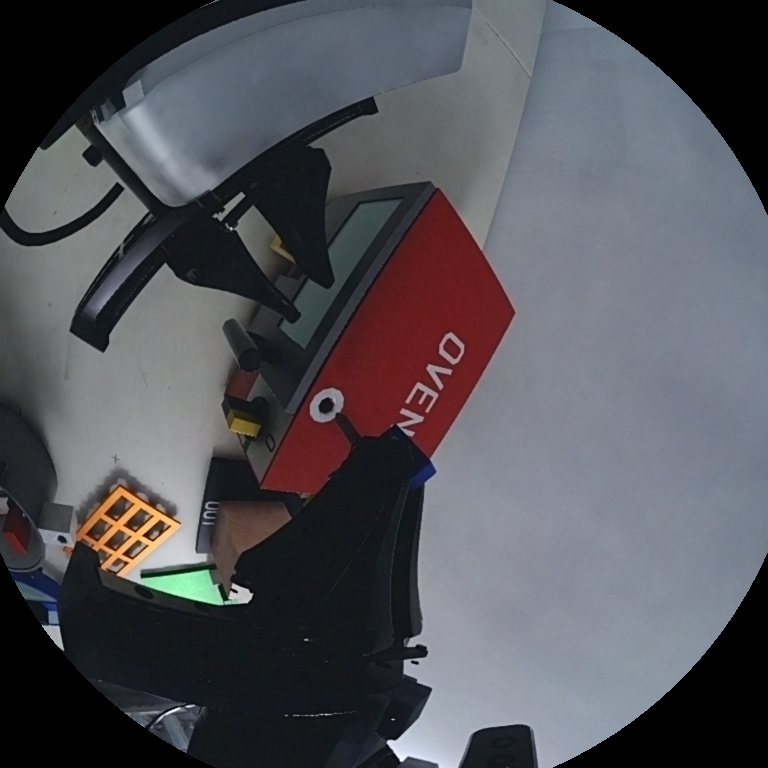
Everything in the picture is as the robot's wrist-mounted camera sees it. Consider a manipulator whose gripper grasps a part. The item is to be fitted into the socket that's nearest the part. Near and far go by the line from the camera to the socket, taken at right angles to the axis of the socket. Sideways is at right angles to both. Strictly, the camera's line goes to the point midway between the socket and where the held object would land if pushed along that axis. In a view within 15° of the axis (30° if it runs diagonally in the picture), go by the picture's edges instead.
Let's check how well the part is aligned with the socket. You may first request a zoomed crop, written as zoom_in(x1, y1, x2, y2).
zoom_in(290, 360, 390, 460)
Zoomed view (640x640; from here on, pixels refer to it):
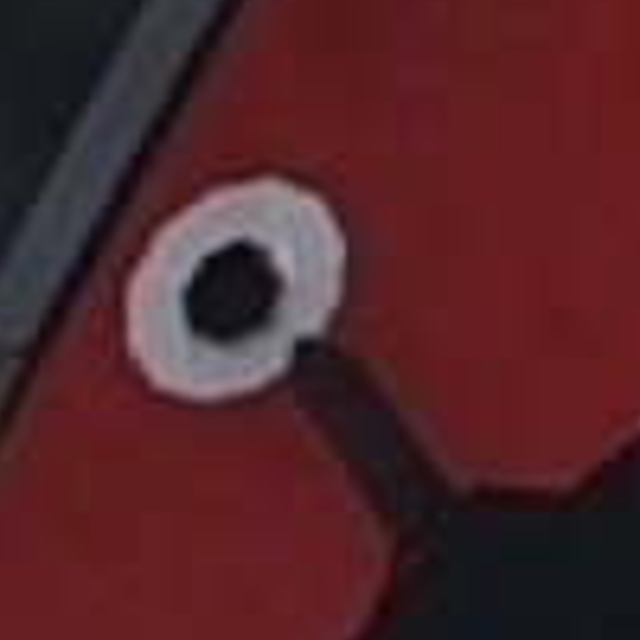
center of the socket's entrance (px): [237, 292]
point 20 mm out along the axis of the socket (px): [360, 417]
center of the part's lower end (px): [302, 344]
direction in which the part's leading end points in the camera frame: [-0.50, -0.47, 0.73]
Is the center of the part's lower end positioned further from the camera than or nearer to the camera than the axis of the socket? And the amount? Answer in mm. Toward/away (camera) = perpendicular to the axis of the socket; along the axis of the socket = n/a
0 mm
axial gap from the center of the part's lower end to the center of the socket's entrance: 10 mm
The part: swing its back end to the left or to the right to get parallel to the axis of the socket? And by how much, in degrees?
right, 6.9°
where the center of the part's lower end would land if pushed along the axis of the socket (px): [242, 283]
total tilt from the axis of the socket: 7.2°
